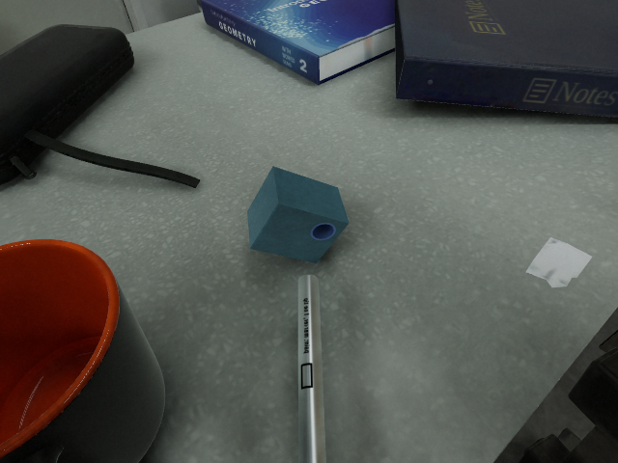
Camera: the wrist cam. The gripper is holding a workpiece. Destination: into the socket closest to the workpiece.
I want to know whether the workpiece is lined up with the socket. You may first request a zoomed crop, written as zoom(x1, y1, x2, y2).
zoom(200, 190, 400, 390)
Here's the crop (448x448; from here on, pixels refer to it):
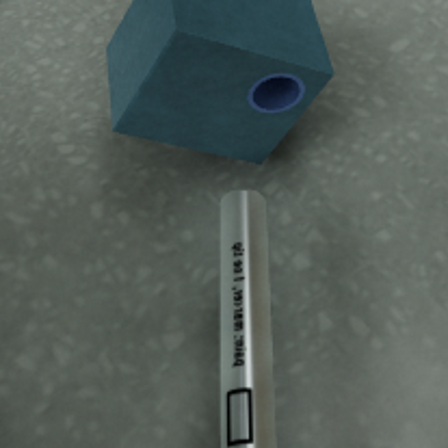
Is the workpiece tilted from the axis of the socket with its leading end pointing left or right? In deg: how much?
Right, 8°
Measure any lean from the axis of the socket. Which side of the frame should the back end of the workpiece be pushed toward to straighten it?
Right
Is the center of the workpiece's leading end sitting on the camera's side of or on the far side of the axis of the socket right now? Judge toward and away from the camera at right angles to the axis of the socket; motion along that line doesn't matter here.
Camera's side
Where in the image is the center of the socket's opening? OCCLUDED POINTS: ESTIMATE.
[276, 93]
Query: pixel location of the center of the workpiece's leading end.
[242, 199]
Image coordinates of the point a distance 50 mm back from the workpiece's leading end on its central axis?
[248, 409]
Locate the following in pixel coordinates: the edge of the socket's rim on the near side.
[273, 77]
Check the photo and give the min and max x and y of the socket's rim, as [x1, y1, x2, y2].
[252, 76, 299, 109]
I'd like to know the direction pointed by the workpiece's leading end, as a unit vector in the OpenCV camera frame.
[-0.02, -0.75, 0.67]
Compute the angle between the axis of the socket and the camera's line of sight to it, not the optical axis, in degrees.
49°
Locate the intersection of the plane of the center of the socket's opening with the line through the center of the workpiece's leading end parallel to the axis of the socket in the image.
[222, 97]
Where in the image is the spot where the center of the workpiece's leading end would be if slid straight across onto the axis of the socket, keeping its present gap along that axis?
[301, 194]
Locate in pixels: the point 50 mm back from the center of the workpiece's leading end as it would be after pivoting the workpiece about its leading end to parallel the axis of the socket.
[282, 404]
